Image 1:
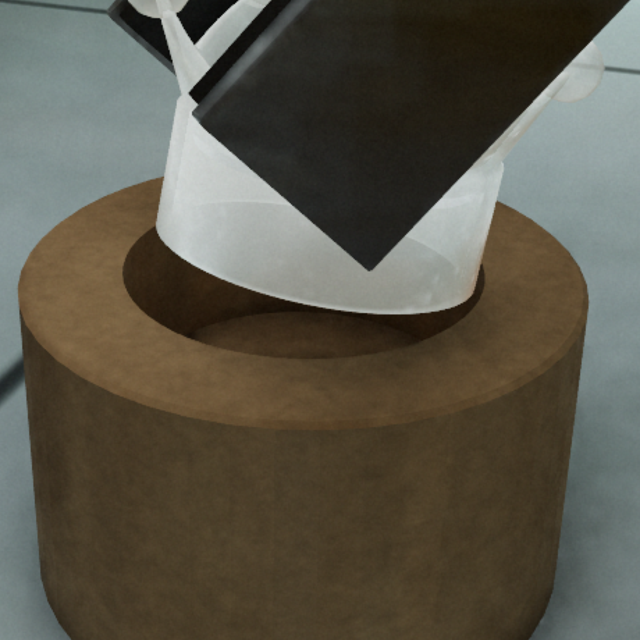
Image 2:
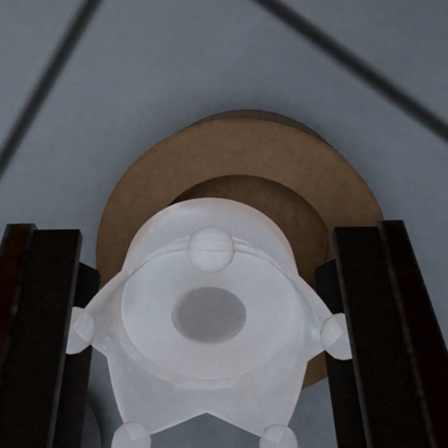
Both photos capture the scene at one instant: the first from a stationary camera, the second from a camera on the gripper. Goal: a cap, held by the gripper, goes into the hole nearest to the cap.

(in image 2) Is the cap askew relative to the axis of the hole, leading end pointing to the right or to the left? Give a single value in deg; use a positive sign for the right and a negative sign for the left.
-7
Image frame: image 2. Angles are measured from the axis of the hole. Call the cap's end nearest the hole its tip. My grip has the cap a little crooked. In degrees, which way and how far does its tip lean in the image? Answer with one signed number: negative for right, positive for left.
7°
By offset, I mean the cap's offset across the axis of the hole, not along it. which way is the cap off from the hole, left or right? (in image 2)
left
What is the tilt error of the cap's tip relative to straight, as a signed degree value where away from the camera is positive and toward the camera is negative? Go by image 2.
-11°
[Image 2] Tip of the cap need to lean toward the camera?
No
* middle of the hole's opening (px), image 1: (304, 264)
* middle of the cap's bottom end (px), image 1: (315, 251)
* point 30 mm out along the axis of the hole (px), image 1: (309, 34)
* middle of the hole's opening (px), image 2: (239, 268)
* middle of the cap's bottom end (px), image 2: (210, 273)
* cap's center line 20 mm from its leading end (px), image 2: (208, 333)
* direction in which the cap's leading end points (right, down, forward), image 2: [-0.01, -0.40, 0.92]
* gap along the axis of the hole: 5 mm
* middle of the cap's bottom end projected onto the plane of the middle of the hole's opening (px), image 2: (212, 265)
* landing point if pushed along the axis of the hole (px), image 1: (315, 288)
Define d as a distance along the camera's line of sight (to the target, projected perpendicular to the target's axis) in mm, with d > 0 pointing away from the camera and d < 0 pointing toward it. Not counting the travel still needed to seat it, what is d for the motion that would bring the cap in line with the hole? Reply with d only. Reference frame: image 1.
6
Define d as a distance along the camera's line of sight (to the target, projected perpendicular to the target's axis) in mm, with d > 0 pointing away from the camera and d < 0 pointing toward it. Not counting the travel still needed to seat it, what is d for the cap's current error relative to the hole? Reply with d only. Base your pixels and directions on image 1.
-6
